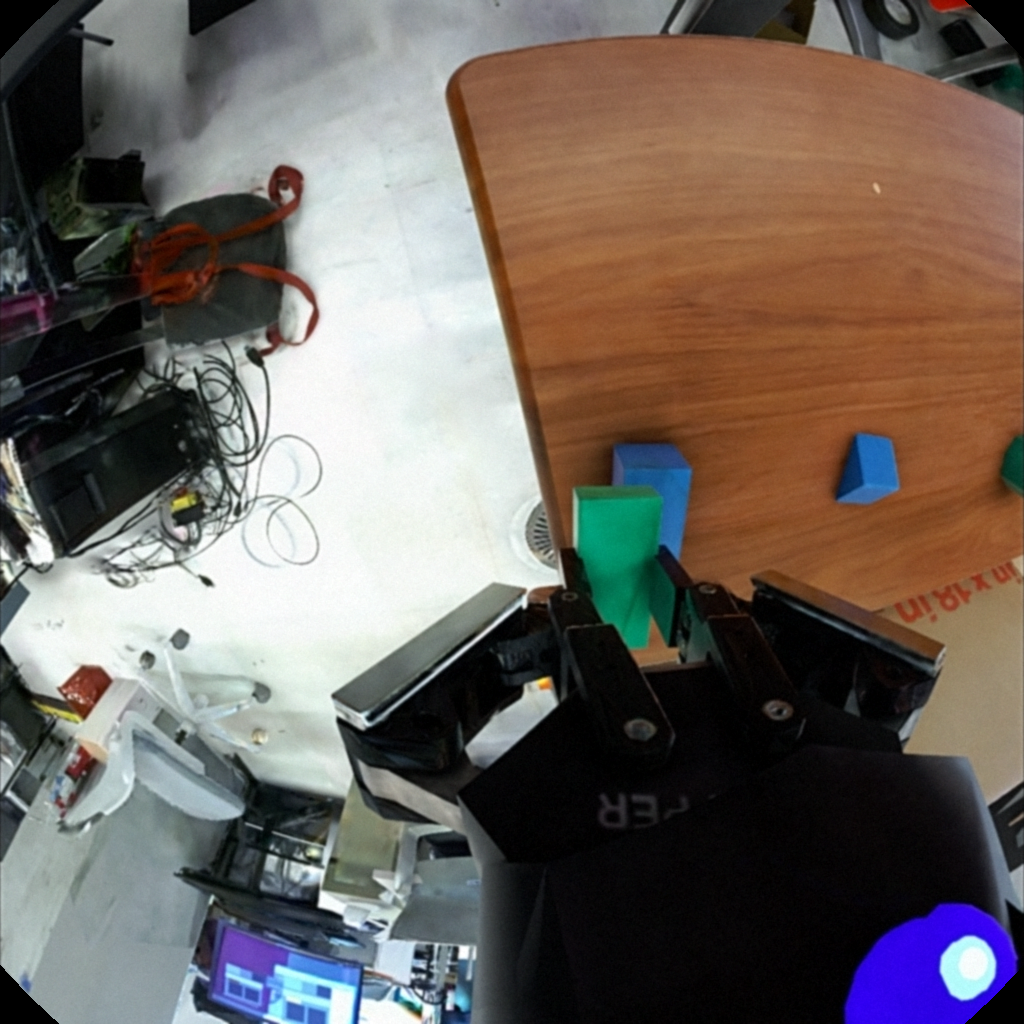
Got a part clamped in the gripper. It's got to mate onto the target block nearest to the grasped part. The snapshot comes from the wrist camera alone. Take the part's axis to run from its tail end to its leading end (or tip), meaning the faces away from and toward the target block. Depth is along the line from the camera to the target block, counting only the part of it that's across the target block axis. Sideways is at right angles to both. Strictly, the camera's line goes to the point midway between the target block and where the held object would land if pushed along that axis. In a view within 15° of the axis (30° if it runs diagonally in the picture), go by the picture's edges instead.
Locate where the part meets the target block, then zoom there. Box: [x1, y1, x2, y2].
[450, 340, 750, 640]
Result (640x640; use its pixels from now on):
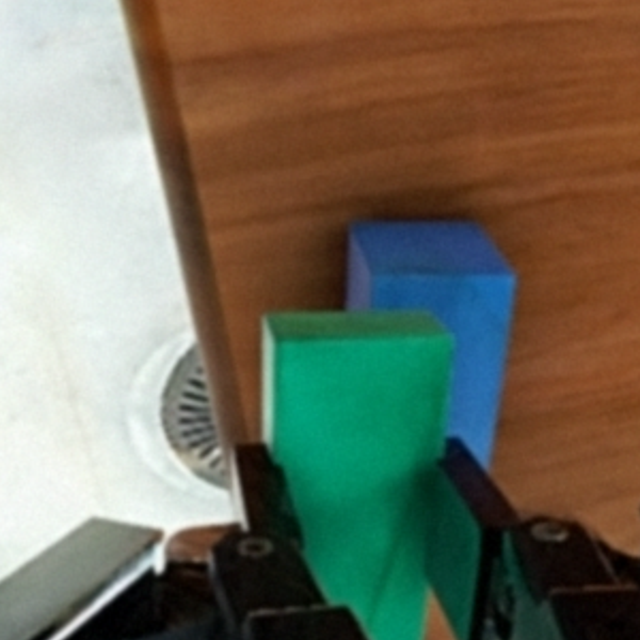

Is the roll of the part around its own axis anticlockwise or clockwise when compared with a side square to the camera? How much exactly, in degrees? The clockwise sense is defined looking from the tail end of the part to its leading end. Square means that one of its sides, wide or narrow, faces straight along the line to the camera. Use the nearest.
Clockwise, 22°
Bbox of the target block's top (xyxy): [352, 274, 518, 526]
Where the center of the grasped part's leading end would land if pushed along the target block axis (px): (320, 388)

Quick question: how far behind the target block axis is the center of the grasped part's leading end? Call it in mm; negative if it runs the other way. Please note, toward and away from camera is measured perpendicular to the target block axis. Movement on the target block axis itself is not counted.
-12.9
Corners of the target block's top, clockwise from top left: (372, 275), (518, 274), (481, 520), (352, 526)
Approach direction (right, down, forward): [0.05, -0.48, 0.87]

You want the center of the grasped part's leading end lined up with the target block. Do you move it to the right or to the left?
Right
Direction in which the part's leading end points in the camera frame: [0.01, -0.34, 0.94]
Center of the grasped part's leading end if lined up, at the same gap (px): (466, 494)

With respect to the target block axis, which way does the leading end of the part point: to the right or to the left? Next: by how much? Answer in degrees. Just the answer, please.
Left, 5°

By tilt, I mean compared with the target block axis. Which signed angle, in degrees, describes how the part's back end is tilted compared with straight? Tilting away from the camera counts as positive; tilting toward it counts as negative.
-7°

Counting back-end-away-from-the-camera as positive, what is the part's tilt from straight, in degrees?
-7 degrees
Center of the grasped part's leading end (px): (340, 474)
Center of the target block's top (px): (432, 408)
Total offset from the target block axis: 24.2 mm
